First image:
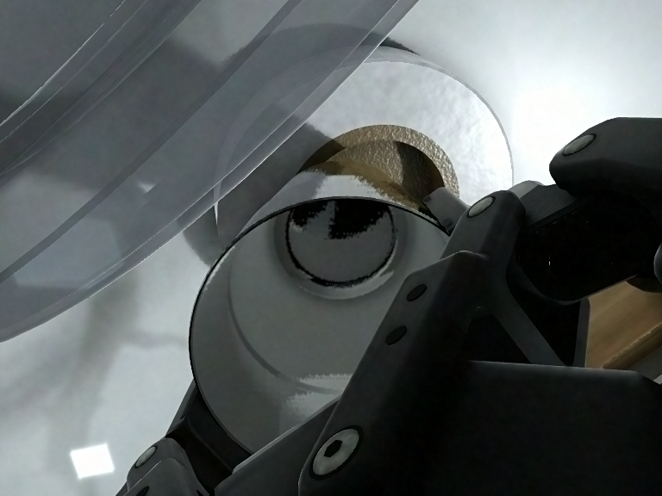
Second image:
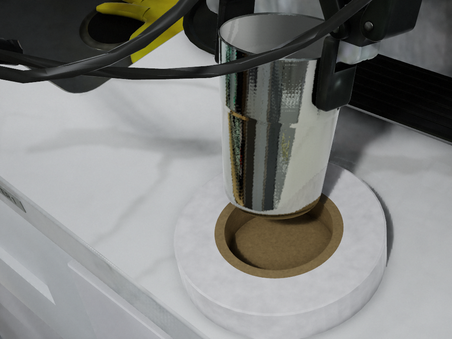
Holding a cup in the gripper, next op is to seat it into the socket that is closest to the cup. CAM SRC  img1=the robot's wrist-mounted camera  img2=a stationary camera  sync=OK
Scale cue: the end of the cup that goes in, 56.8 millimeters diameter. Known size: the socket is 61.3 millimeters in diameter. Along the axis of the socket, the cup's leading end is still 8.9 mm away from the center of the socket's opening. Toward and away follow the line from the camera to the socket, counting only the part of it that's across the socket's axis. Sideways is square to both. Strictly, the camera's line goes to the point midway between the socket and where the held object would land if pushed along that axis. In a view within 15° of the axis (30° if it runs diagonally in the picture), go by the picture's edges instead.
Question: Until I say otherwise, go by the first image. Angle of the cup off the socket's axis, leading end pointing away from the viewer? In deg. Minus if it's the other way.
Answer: 16.4
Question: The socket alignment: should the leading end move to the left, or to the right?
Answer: right
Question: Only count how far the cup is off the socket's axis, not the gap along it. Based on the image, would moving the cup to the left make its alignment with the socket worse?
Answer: Yes
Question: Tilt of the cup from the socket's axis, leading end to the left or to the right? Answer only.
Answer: right
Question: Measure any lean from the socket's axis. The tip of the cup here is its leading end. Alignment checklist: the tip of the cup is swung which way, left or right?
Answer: right
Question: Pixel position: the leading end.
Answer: (340, 230)
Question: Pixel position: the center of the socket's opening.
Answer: (372, 215)
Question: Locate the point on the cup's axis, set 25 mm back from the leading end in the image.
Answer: (341, 251)
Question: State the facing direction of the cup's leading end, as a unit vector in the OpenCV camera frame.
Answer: [0.00, -0.30, 0.95]
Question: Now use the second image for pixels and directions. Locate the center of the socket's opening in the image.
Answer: (278, 228)
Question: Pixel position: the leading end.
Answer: (271, 198)
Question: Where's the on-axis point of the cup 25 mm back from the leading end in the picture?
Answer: (274, 160)
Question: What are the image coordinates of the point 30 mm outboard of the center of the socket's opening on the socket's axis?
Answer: (273, 190)
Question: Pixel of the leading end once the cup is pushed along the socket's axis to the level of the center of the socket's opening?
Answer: (272, 209)
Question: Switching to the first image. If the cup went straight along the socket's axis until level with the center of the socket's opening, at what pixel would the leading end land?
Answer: (335, 220)
